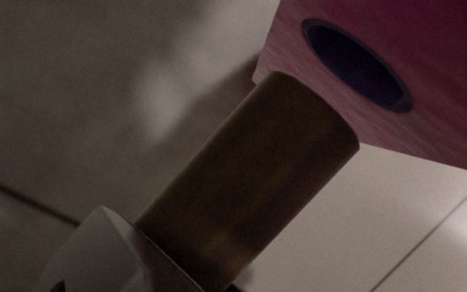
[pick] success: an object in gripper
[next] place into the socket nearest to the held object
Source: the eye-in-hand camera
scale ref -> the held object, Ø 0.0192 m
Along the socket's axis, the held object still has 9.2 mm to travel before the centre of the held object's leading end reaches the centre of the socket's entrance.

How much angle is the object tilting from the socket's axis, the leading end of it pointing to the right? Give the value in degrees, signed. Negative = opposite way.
1
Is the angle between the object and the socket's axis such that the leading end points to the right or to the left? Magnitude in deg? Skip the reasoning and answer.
Right, 1°
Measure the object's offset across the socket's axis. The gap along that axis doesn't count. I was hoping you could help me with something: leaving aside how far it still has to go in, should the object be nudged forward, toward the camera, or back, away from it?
back
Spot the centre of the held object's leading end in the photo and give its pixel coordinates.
[316, 106]
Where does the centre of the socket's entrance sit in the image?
[352, 67]
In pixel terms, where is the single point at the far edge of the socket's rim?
[342, 79]
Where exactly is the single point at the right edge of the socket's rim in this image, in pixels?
[400, 106]
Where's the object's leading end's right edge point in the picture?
[362, 146]
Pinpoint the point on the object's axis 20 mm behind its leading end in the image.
[234, 194]
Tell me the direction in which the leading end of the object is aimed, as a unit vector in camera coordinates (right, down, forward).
[0.67, -0.74, -0.08]
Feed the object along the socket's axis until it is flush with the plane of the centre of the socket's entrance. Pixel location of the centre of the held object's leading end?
[355, 63]
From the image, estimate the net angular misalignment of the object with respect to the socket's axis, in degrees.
1°
